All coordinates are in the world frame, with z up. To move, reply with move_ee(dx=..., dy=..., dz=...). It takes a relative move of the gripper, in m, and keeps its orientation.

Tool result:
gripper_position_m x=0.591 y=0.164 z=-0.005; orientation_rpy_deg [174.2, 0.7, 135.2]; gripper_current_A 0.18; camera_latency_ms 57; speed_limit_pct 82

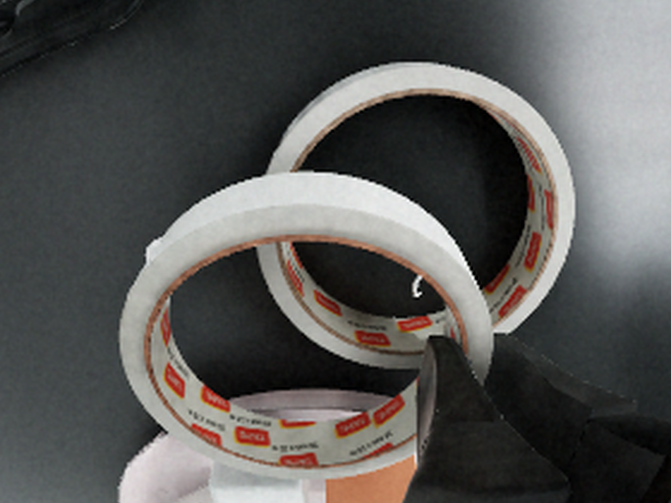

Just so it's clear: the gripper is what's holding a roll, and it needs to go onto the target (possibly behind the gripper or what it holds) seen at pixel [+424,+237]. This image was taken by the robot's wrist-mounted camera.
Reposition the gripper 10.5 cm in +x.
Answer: move_ee(dx=0.105, dy=0.000, dz=0.000)
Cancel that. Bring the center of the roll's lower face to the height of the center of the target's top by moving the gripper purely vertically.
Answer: move_ee(dx=0.000, dy=0.000, dz=-0.009)
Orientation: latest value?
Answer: [174.2, 0.7, 135.2]
